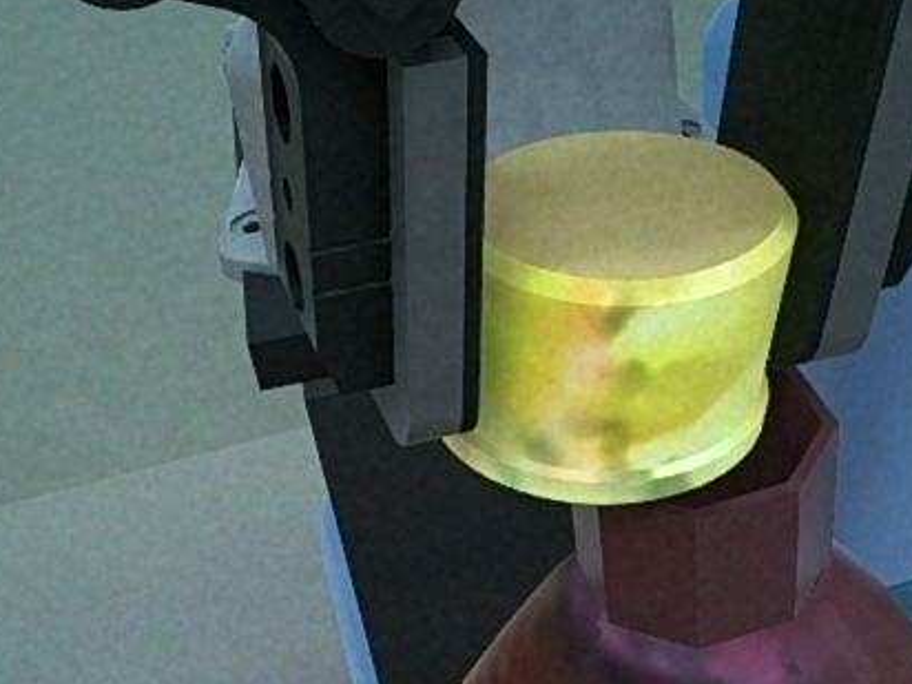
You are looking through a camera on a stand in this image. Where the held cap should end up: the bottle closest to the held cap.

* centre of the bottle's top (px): (697, 426)
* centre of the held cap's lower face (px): (594, 404)
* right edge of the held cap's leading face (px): (762, 411)
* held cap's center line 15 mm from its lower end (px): (608, 274)
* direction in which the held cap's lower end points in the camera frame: [0.03, 0.72, 0.70]
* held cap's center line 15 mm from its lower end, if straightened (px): (584, 280)
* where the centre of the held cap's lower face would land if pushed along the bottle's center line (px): (598, 451)

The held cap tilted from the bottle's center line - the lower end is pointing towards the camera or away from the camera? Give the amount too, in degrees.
4° towards

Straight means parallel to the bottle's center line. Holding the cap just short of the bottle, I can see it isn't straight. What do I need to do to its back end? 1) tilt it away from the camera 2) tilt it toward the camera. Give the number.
2

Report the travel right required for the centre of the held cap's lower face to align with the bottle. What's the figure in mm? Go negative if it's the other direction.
+10

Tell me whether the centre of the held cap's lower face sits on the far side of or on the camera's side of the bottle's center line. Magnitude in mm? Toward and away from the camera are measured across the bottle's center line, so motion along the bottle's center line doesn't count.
3 mm to the camera's side

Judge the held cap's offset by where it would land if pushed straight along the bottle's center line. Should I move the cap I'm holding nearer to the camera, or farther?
I should move it farther.

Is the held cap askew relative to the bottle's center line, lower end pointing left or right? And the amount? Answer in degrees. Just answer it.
9° left

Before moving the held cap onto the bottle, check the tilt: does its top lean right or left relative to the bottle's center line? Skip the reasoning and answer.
right
